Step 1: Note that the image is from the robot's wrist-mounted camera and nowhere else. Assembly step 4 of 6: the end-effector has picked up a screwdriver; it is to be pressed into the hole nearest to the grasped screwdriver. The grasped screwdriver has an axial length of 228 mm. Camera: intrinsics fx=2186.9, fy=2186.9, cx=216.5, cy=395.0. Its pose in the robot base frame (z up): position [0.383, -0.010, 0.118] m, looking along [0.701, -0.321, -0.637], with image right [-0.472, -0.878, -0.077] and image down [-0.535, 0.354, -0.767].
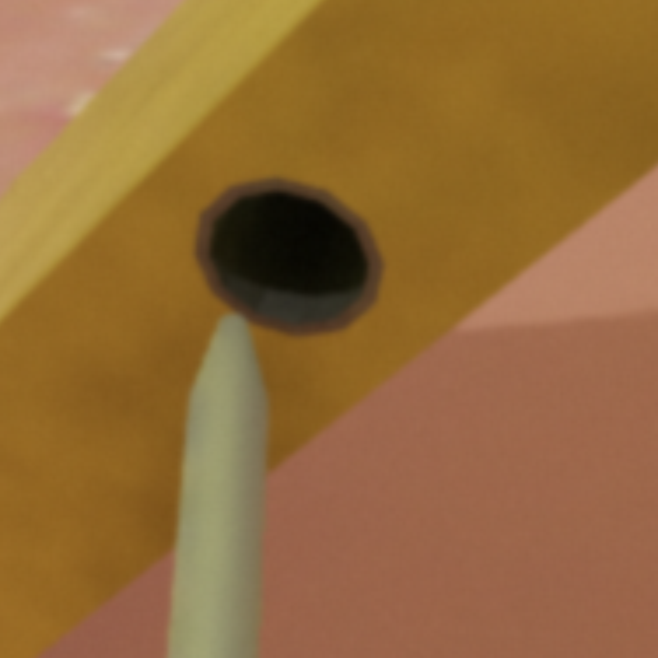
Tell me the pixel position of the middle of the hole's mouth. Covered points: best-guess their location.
(287, 259)

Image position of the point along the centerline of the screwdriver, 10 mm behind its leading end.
(226, 441)

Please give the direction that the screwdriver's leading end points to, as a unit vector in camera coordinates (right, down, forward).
[0.04, -0.61, 0.79]

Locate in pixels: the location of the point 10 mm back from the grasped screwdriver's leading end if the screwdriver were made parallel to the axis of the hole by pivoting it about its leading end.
(181, 445)

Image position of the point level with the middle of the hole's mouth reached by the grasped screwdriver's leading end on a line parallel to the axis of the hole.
(259, 264)

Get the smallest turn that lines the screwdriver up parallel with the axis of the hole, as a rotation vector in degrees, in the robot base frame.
[-1, -2, -13]

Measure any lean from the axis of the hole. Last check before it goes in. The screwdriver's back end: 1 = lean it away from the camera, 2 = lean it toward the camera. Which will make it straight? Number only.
1

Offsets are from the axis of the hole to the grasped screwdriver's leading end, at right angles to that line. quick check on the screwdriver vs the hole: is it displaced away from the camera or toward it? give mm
away from the camera, 1.1 mm

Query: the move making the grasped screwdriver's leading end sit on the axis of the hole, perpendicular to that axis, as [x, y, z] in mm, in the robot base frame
[-1.2, -1.2, 0.5]

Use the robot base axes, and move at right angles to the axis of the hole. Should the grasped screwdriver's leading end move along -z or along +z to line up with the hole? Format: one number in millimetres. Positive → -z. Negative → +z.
-0.5

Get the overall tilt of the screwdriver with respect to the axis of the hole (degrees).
13
